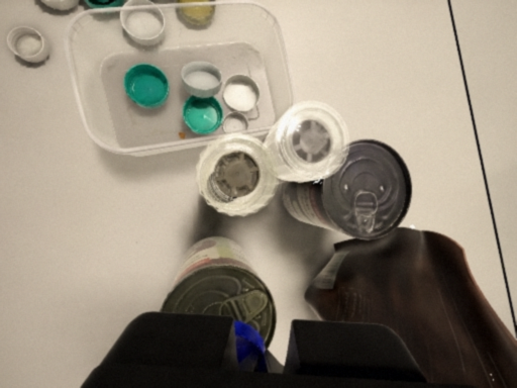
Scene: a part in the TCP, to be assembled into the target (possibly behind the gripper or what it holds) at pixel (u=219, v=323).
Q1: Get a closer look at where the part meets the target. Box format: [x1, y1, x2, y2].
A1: [110, 138, 360, 388]
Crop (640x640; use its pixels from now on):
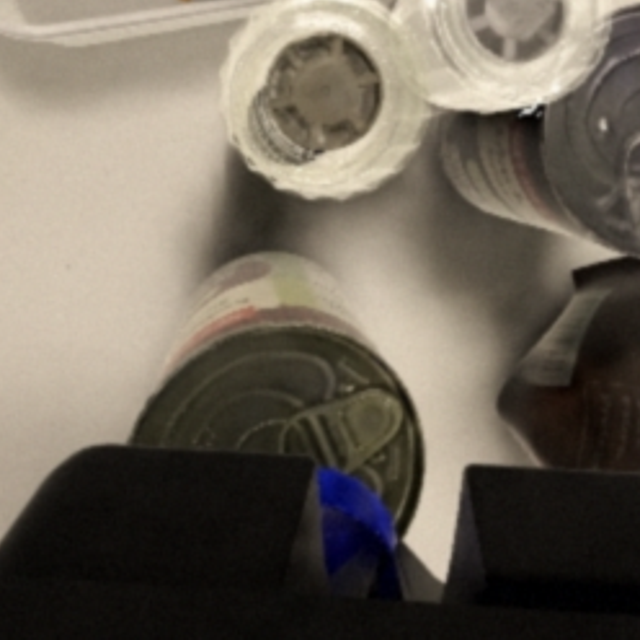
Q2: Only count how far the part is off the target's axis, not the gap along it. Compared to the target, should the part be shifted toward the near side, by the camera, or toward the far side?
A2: Toward the near side, 11 mm.
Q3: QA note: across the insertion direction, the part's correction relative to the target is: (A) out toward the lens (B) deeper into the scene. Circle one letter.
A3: A
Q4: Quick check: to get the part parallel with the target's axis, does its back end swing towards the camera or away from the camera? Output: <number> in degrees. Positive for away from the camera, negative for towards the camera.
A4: -10
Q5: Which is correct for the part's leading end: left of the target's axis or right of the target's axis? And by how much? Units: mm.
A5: right, 6 mm
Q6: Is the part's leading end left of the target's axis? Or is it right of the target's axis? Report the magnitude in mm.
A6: right, 6 mm
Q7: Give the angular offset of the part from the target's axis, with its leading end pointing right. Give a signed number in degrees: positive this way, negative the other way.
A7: 14
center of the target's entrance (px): [279, 475]
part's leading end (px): [311, 537]
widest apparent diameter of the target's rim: 315 px
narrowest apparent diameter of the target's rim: 280 px
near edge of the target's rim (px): [263, 329]
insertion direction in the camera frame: [-0.20, 0.01, 0.98]
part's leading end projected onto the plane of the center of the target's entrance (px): [308, 512]
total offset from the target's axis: 12 mm
